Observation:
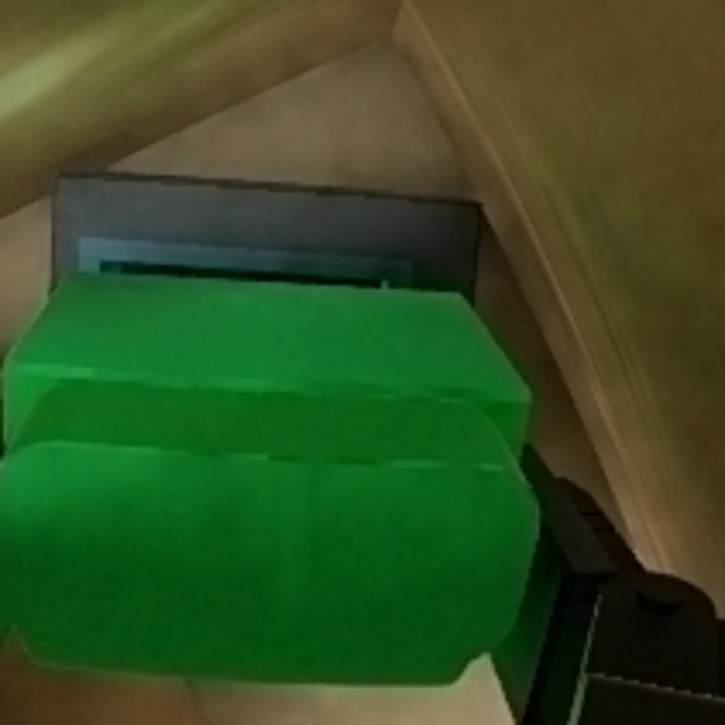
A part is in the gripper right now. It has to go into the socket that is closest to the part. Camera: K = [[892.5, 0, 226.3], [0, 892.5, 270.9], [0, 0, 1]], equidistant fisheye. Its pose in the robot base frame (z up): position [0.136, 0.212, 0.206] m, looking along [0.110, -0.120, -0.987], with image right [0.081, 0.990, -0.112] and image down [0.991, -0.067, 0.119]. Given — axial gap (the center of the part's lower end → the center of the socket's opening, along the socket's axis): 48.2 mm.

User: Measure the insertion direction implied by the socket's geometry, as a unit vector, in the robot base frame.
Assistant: [0.00, 0.00, -1.00]
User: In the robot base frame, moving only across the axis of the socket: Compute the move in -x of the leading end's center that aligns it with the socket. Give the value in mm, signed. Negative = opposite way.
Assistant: -4.7
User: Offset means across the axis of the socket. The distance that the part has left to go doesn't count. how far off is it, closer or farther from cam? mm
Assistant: closer, 7.7 mm
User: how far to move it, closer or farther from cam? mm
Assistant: farther, 7.7 mm
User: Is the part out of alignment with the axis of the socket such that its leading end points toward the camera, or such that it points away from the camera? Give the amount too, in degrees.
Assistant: toward, 7 degrees
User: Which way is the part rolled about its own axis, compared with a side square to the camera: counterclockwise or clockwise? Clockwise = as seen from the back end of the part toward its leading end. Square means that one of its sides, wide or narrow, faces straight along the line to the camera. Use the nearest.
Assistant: clockwise
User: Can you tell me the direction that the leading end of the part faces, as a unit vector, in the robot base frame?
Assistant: [-0.17, -0.07, -0.98]
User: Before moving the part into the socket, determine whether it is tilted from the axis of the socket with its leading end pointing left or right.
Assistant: left
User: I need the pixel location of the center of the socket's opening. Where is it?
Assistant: [233, 405]
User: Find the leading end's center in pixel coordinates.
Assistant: [254, 453]
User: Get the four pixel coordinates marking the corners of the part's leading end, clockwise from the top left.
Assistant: [67, 270], [461, 293], [412, 601], [73, 583]
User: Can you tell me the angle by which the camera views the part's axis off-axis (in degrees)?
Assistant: 28 degrees
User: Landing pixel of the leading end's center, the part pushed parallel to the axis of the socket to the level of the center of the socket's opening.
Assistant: [272, 382]
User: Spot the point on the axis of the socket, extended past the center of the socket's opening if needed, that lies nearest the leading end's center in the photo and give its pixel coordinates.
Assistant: [202, 482]
